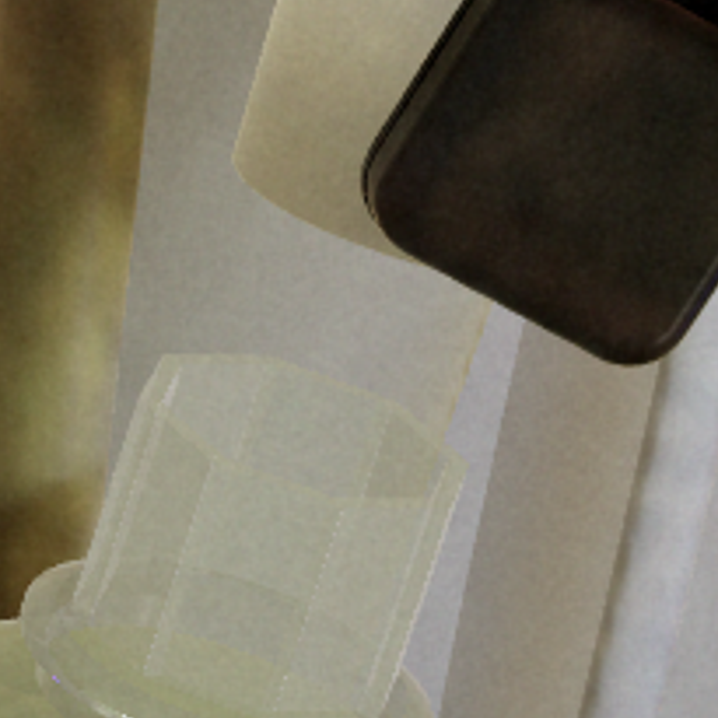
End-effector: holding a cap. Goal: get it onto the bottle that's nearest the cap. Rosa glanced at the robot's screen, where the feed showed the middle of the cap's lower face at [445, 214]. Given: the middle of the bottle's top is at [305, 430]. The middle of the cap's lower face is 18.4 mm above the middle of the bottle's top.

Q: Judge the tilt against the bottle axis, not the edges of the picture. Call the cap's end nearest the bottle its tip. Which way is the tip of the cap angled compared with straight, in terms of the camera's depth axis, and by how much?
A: Toward the camera, 5°
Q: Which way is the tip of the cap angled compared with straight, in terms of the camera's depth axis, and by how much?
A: Toward the camera, 5°
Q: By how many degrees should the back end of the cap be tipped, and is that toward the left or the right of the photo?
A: 3°, toward the right.
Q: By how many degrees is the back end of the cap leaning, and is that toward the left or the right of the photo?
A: 3°, toward the left.
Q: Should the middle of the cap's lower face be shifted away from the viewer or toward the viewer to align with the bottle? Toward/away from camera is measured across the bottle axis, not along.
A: away
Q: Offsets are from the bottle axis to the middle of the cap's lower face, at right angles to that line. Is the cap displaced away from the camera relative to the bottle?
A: No
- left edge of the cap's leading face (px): [231, 155]
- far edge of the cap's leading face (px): [462, 163]
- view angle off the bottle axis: 69°
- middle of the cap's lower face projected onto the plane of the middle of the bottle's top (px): [359, 470]
